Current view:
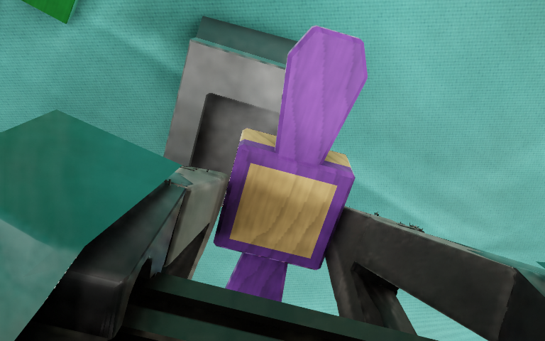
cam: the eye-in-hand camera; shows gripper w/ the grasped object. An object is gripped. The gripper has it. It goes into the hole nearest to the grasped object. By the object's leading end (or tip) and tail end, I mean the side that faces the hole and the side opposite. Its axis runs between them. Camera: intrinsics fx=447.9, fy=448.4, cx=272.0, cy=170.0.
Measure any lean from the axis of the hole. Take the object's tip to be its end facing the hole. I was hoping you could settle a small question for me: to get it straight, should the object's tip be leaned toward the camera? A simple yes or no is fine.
No

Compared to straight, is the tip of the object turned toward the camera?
Yes

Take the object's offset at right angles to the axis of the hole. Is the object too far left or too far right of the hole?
right

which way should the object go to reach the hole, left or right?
left
